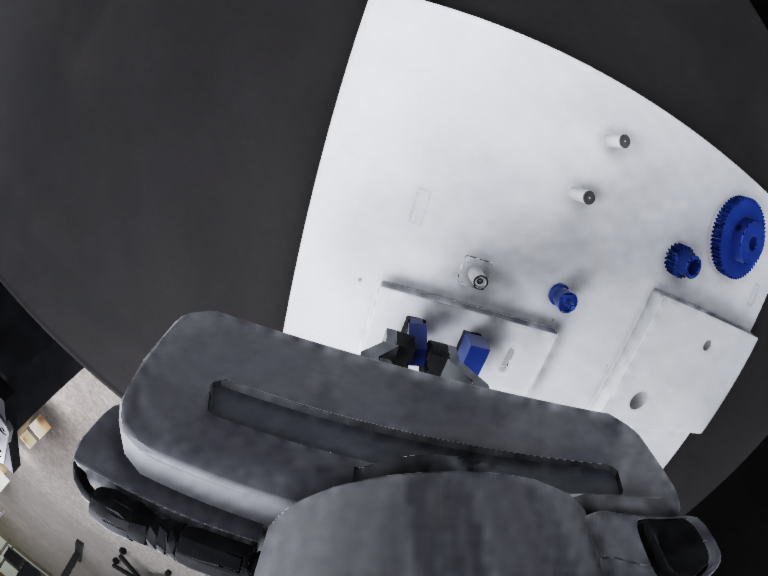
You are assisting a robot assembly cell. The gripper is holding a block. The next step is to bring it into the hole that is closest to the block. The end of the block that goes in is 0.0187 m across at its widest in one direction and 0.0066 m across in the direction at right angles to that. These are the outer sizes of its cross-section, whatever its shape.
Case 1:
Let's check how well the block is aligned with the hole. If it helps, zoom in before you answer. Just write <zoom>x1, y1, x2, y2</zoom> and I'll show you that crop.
<zoom>360, 280, 460, 380</zoom>
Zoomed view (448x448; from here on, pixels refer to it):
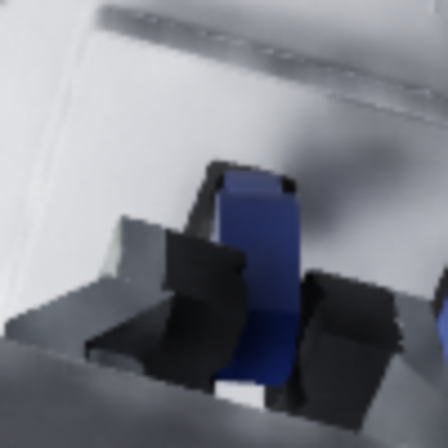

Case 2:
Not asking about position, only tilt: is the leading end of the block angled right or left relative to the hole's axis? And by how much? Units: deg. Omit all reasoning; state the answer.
Right, 1 degree

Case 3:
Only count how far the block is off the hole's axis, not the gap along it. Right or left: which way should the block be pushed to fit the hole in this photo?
It should be pushed to the left.

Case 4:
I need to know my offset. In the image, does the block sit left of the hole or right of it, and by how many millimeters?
Right of it, 3 mm
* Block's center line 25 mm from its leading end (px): (254, 338)
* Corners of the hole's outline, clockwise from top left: (219, 172), (282, 188), (234, 319), (173, 304)
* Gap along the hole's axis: 7 mm
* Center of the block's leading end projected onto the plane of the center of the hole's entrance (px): (243, 213)

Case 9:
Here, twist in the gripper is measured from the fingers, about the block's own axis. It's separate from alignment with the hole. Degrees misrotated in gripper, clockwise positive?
-13°

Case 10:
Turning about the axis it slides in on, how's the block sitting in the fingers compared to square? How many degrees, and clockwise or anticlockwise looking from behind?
13 degrees anticlockwise

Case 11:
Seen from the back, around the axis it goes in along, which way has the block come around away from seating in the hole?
Counterclockwise

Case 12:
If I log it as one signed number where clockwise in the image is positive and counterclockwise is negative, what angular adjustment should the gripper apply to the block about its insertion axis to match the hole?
12°
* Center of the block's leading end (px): (245, 237)
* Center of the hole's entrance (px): (226, 247)

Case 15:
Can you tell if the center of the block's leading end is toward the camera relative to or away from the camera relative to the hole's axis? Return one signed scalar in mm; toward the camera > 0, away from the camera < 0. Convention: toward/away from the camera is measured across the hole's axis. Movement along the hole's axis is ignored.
5
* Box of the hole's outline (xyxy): [173, 172, 282, 319]
